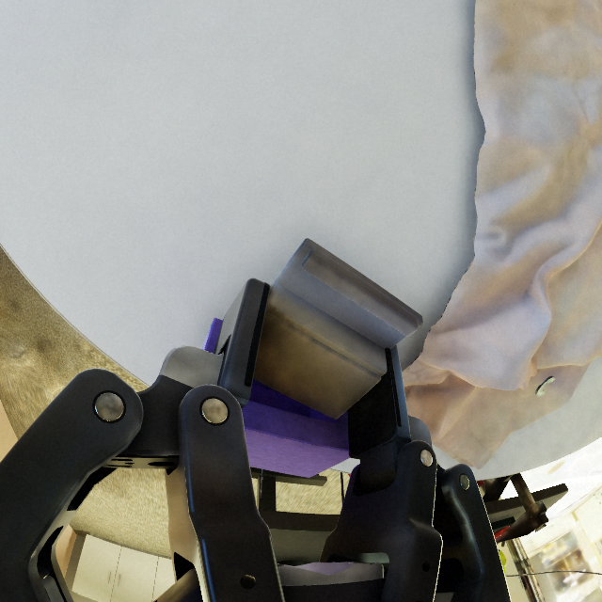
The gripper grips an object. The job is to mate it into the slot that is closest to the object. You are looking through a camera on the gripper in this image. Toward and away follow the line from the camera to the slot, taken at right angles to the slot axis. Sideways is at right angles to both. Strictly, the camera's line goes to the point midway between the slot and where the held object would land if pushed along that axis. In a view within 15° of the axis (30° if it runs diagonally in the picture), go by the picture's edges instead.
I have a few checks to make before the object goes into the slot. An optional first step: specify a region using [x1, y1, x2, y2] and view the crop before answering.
[140, 210, 410, 480]
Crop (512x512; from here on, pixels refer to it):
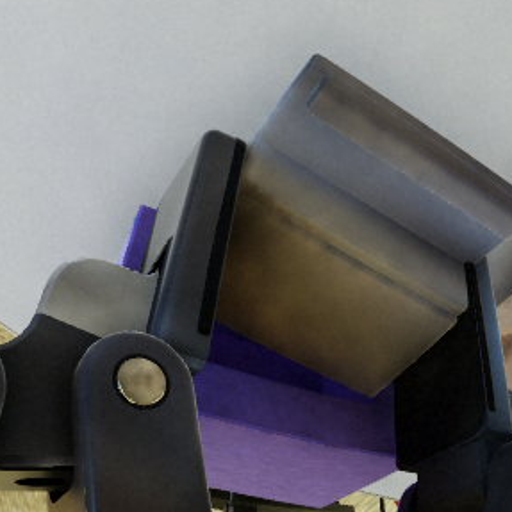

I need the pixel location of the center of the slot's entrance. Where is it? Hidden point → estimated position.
(274, 333)

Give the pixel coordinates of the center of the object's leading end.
(282, 308)

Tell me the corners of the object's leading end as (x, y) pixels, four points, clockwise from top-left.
(197, 213), (383, 317), (370, 400), (158, 293)

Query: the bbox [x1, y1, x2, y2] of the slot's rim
[154, 255, 374, 406]

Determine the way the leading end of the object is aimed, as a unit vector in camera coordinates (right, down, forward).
[-0.51, 0.59, 0.63]

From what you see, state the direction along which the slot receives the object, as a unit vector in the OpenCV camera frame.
[-0.46, 0.65, 0.60]

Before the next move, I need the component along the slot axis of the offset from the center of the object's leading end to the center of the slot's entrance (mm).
6.7

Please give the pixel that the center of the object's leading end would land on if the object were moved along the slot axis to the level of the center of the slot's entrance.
(267, 325)

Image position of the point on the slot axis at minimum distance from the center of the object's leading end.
(290, 316)

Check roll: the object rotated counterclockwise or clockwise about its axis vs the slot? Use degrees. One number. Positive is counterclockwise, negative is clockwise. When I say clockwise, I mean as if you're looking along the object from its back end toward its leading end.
-9.3

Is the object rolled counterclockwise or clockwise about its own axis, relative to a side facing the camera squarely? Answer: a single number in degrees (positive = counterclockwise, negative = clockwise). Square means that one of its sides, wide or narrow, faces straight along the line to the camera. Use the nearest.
26.0

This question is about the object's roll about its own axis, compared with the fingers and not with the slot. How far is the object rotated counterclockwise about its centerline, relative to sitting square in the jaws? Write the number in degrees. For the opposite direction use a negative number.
-9.4

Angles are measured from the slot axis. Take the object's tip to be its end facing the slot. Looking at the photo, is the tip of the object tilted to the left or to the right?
To the left.

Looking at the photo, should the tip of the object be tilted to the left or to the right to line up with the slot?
To the right.

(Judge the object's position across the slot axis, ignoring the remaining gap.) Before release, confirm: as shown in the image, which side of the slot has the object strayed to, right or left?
Left

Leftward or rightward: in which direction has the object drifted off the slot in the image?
Leftward

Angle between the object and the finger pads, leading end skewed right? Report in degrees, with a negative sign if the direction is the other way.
-0.2

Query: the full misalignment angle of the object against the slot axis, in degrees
5.1
